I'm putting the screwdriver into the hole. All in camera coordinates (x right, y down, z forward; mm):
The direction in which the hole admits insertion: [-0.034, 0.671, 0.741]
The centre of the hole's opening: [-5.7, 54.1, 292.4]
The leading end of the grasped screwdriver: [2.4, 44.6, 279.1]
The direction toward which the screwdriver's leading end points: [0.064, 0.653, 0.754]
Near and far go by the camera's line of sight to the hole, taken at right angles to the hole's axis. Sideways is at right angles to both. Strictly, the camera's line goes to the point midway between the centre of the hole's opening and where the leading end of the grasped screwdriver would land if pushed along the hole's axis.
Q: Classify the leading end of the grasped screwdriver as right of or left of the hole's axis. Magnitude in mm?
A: 7.7 mm right
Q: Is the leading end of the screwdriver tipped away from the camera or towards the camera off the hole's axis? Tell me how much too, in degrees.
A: 2° away
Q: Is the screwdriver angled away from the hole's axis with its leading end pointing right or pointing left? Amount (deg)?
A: 6° right
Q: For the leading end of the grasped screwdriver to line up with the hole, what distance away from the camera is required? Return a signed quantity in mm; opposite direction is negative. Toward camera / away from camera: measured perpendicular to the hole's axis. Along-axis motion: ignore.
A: 1.6
